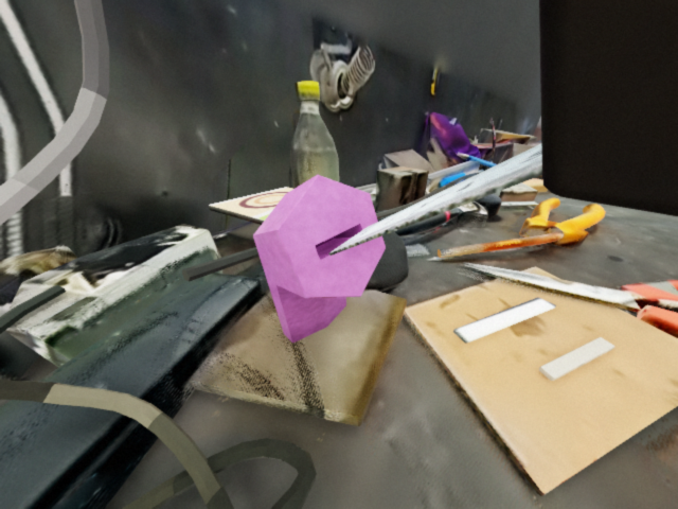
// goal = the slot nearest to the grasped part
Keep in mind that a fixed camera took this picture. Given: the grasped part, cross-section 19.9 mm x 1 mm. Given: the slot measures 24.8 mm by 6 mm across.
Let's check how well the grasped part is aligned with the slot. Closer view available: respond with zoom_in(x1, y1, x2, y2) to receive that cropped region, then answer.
zoom_in(250, 10, 650, 410)
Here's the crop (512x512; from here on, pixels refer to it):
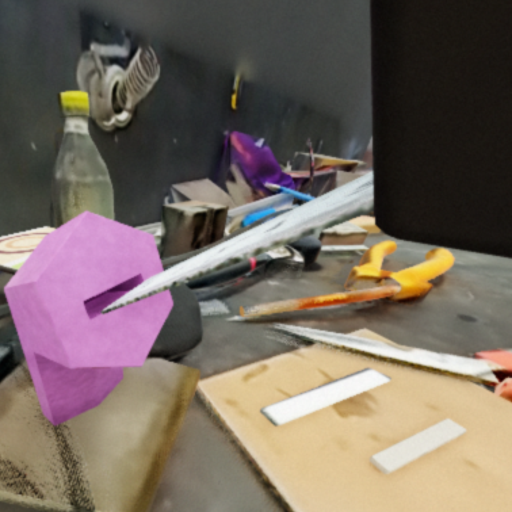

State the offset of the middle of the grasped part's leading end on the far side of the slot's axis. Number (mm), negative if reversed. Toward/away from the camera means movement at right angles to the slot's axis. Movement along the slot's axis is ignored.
-4.8

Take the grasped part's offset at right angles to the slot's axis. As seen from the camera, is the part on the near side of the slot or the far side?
near

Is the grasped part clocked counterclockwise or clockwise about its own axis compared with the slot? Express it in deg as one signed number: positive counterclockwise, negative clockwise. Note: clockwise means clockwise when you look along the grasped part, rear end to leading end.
+5.6

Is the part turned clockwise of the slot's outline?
No.

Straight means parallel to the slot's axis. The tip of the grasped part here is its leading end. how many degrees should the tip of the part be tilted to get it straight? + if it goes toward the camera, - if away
+3.8°

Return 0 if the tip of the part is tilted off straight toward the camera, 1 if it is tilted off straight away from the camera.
1

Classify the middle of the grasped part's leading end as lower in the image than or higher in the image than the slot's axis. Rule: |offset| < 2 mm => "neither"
neither

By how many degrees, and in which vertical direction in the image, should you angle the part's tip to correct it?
12.0° up

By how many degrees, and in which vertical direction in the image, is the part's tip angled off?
12.0° down
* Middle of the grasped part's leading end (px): [126, 295]
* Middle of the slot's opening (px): [117, 295]
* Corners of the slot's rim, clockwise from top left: [82, 301], [141, 273], [146, 289], [89, 320]
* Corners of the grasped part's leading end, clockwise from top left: [100, 311], [147, 279], [148, 281], [102, 314]
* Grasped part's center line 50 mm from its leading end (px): [362, 192]
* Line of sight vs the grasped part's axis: 35.8 degrees
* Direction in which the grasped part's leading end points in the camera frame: [-0.50, 0.18, 0.85]
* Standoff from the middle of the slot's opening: 10.9 mm
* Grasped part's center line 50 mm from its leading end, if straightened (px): [382, 282]
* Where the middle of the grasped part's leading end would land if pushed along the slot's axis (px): [104, 296]
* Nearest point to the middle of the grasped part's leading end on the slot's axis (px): [139, 293]
